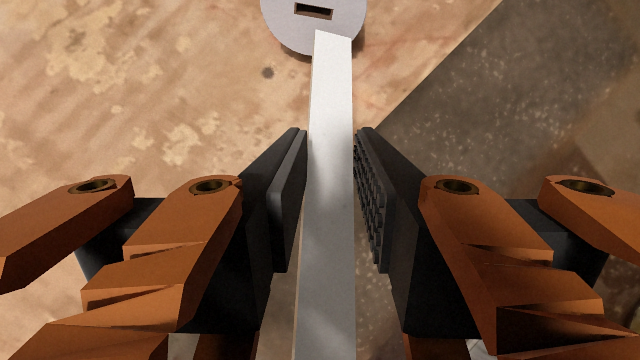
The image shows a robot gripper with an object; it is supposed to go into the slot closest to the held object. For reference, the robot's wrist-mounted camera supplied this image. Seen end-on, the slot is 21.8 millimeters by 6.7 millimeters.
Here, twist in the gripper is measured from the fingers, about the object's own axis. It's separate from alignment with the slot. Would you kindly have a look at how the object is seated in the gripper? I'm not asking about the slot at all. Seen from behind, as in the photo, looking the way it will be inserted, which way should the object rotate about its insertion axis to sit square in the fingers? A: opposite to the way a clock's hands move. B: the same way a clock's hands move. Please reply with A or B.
A

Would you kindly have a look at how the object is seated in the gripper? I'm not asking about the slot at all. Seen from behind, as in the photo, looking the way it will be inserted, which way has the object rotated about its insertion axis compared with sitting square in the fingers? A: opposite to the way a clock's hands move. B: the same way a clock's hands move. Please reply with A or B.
B

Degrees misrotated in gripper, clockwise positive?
+15.9°

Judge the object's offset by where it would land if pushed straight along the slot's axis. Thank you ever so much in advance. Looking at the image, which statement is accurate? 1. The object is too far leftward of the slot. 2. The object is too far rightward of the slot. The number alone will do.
2

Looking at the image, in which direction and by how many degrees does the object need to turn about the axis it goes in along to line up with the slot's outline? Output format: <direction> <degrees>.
counterclockwise 5.4

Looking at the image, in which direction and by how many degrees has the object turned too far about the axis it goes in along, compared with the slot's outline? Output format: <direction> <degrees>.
clockwise 5.4

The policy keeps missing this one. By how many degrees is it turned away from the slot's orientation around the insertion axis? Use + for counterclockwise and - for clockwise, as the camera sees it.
-5.4°

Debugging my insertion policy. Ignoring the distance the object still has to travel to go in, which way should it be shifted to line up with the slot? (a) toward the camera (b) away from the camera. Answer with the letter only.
b
